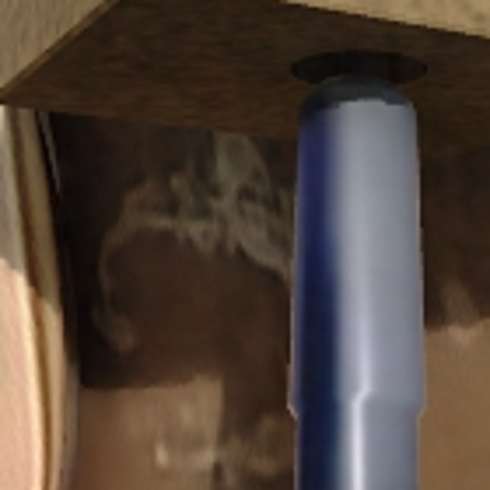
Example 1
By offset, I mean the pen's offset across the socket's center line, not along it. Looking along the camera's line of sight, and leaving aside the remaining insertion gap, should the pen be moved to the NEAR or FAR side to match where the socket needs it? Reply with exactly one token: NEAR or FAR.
NEAR

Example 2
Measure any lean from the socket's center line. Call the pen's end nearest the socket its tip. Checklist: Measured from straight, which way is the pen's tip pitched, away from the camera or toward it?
The tip is pitched 13° away from the camera.

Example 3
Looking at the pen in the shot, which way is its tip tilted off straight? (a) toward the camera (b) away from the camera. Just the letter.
b
